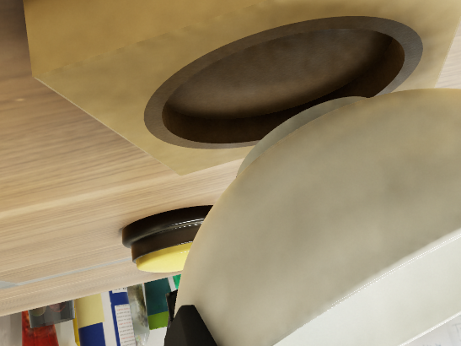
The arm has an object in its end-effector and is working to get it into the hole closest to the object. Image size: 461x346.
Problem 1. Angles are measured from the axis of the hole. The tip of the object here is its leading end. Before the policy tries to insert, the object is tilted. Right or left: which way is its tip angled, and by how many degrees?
Left, 14 degrees
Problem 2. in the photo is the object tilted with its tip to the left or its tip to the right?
left
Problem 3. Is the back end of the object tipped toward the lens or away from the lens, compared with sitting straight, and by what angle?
Toward the lens, 11°
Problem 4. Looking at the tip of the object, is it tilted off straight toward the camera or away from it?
Away
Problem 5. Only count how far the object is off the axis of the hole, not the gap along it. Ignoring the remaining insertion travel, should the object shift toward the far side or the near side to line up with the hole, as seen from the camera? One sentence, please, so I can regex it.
It should shift toward the near side.
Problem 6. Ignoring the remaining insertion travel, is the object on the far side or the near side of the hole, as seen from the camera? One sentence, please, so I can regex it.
It is on the far side.
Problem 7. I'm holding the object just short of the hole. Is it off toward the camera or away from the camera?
It's off away from the camera.
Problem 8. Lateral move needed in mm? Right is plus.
-3.6 mm
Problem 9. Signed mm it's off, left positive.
-3.6 mm
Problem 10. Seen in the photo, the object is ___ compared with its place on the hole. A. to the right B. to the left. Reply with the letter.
A
